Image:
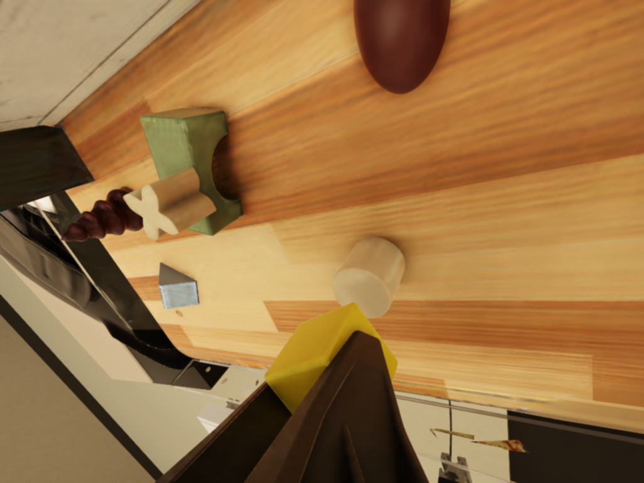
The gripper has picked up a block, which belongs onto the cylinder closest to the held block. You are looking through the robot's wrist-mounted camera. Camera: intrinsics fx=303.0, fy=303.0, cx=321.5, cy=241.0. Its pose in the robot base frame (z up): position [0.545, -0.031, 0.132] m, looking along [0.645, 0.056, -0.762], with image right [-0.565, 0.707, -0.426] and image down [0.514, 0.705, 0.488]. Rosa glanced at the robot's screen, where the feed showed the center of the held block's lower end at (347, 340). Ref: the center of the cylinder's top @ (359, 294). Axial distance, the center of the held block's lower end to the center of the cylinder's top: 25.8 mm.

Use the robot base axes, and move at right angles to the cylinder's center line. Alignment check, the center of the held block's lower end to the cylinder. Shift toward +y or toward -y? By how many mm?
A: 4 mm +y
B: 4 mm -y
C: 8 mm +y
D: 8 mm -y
B

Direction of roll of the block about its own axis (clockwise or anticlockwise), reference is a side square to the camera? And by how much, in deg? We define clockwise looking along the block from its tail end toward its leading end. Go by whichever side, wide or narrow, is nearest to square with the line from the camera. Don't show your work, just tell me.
35° clockwise

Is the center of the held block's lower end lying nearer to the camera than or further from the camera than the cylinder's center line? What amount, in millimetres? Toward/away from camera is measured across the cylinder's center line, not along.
0 mm

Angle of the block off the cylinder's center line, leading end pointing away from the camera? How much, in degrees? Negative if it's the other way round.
6

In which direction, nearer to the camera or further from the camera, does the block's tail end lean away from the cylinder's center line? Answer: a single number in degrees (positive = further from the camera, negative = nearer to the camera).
-6

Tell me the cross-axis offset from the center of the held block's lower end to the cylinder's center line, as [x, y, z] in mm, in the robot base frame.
[1.6, -3.7, 0.0]

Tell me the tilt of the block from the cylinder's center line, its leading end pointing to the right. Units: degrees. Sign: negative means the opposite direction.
-1

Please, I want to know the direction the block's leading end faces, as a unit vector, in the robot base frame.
[0.10, 0.03, -0.99]
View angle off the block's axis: 47°
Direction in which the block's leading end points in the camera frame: [0.39, -0.41, 0.82]
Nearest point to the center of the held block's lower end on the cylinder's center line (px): (338, 335)
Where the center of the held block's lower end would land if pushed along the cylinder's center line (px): (367, 299)
